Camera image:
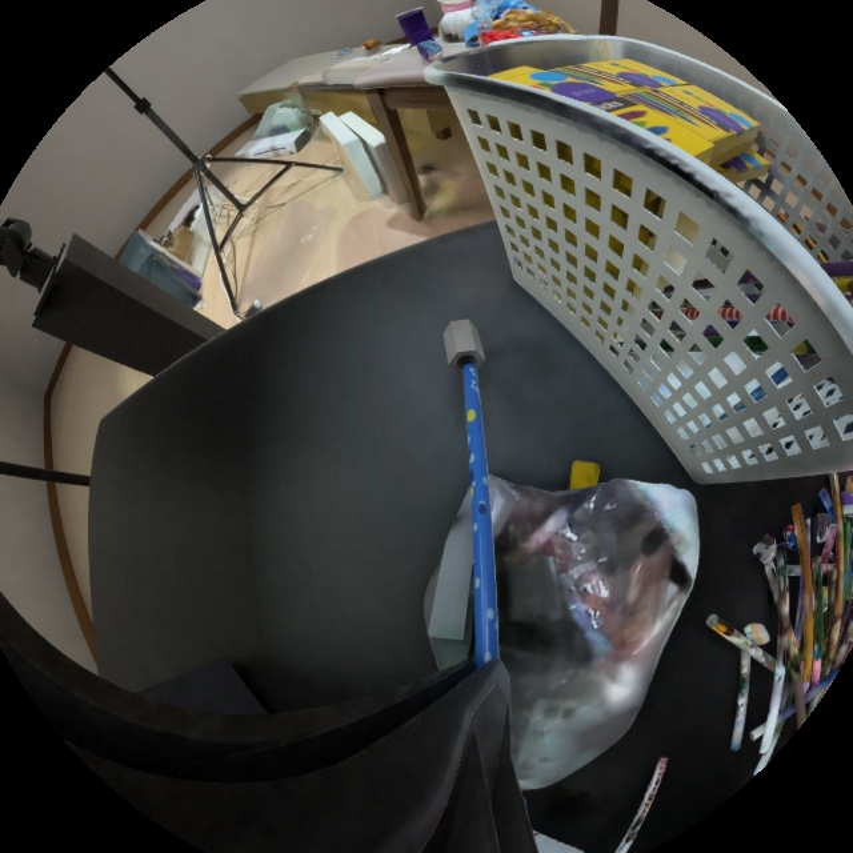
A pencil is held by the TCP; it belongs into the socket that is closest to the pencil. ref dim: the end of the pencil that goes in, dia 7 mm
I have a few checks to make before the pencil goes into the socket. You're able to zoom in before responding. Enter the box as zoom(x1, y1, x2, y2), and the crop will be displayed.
zoom(420, 320, 560, 460)
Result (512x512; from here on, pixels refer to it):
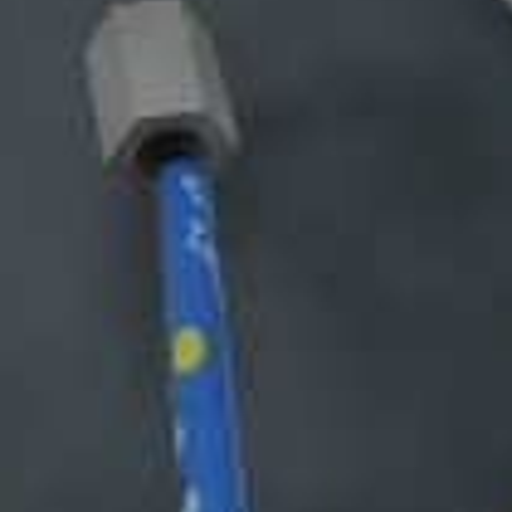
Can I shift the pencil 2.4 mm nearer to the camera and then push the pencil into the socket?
No. Swing the pencil's rear end 4° to the right and 9° further from the camera, pivoting on its leading end. Then make that move, and slide it straight in.
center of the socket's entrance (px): (172, 155)
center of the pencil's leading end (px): (181, 180)
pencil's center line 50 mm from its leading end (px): (208, 460)
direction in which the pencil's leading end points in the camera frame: [0.03, -0.75, 0.66]
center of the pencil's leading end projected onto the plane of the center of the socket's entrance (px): (179, 166)
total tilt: 10°
